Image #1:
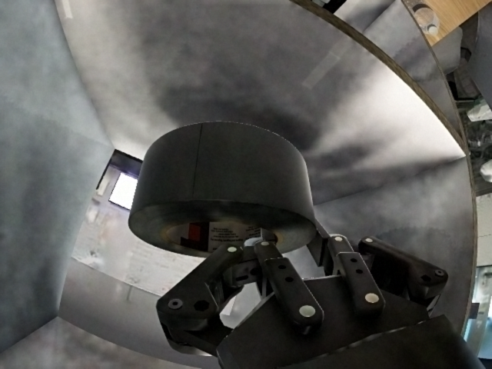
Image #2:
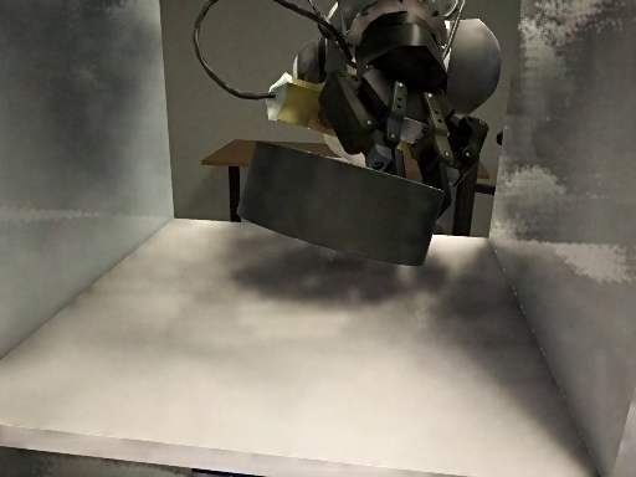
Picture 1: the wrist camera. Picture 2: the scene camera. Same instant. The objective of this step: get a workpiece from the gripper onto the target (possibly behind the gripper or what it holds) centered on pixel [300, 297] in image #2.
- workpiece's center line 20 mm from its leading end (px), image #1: (222, 204)
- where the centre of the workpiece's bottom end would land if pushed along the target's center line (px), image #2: (328, 287)
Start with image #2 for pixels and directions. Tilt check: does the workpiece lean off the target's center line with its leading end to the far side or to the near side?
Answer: near side
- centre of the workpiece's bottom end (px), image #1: (224, 180)
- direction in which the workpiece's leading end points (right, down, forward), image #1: [0.00, -0.86, 0.51]
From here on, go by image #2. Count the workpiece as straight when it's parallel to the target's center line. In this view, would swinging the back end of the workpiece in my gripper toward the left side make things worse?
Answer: No
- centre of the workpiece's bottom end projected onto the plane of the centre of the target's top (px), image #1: (238, 142)
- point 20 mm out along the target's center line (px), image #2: (301, 269)
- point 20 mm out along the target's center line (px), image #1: (208, 162)
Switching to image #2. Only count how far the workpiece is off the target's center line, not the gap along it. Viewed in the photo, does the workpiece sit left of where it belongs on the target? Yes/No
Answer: No
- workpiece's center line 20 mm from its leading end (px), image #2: (338, 208)
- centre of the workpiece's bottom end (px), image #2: (330, 237)
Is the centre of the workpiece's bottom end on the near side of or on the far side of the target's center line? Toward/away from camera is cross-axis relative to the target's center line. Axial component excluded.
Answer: far side
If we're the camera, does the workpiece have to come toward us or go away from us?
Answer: toward us
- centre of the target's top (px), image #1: (216, 144)
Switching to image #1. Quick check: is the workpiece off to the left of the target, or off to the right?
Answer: It's off to the right.
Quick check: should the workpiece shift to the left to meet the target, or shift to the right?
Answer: It should shift to the left.
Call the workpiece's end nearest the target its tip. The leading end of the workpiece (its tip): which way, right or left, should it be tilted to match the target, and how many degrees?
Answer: Right, 13°
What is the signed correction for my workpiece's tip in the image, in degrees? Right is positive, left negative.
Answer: 13°
